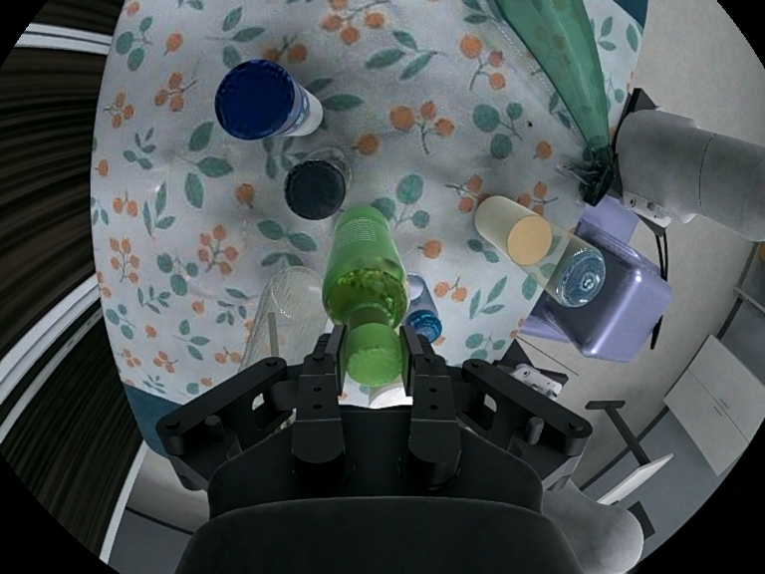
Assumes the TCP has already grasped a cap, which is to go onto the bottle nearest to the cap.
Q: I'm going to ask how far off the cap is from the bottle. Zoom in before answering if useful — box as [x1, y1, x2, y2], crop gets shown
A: [330, 290, 430, 390]
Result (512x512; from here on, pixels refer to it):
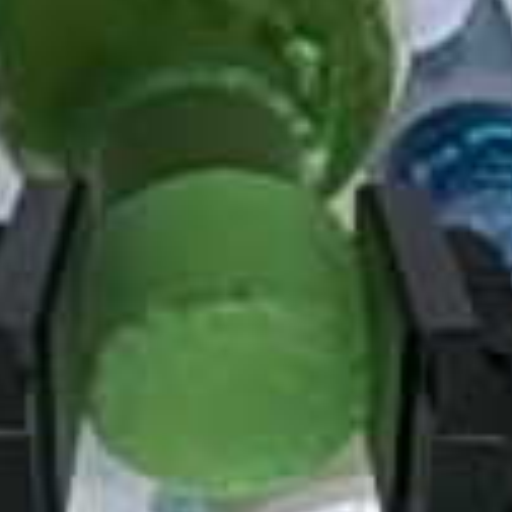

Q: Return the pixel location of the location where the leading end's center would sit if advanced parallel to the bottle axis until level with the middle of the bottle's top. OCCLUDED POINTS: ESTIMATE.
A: (216,234)

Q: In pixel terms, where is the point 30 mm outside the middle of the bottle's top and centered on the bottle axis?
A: (219,464)

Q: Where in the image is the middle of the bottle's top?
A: (204,268)

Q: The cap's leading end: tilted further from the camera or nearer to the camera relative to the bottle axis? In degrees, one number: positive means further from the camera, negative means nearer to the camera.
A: -0.9

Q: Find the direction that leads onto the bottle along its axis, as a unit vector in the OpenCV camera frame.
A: [-0.08, -0.48, 0.87]

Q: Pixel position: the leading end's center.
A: (220,280)

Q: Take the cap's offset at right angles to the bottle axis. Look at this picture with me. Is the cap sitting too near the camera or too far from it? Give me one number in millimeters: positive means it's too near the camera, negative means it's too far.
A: +4.7 mm

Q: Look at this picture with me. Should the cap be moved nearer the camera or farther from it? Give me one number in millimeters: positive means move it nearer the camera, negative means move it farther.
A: -4.7 mm

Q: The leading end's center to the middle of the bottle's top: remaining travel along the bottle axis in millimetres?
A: 8.0 mm

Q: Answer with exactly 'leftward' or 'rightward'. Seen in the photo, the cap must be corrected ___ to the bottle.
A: leftward

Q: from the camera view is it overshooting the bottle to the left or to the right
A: to the right

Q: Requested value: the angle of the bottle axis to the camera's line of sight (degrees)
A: 39.2

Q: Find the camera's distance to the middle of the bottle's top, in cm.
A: 17.3 cm

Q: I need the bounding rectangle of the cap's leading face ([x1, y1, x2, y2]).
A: [81, 168, 358, 380]
